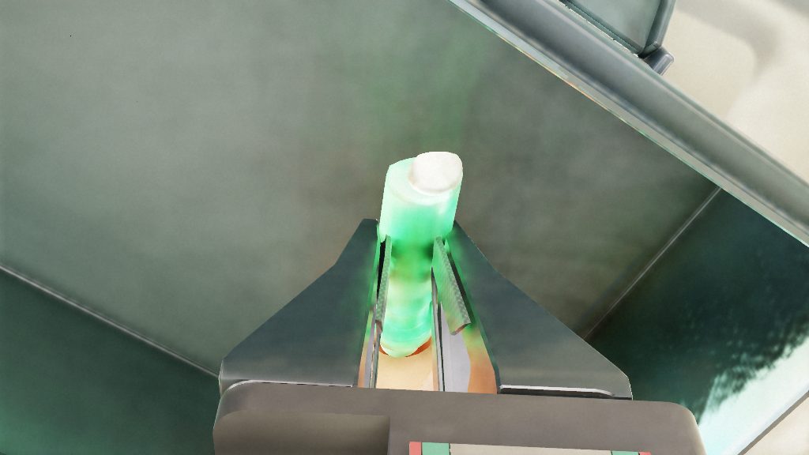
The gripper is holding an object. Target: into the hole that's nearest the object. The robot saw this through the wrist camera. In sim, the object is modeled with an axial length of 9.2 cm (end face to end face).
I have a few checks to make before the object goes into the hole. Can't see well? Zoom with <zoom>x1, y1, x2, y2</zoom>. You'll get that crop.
<zoom>270, 140, 560, 430</zoom>
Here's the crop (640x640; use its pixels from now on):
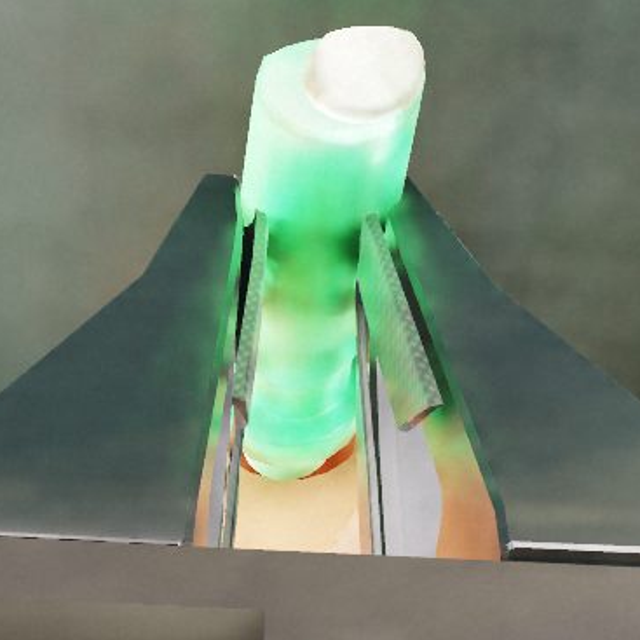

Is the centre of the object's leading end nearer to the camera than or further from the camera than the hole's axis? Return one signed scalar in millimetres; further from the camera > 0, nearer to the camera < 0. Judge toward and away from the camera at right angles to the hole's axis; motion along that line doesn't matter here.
-4.4

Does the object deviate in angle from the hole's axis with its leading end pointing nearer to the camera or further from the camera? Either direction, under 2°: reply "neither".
further

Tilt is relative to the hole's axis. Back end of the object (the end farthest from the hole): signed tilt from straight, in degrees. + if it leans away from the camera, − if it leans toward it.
-16°

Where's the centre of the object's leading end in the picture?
(287, 441)

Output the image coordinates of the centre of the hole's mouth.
(290, 423)

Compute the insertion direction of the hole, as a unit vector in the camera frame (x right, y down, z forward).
[-0.07, 0.71, 0.70]

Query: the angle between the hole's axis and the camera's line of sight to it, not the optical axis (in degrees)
39°

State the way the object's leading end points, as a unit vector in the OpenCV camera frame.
[-0.06, 0.49, 0.87]

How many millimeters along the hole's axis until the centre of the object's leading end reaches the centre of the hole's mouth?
1.5 mm

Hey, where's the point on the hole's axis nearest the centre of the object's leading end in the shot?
(291, 416)

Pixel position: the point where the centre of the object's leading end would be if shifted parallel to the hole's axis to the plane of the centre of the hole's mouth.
(286, 448)
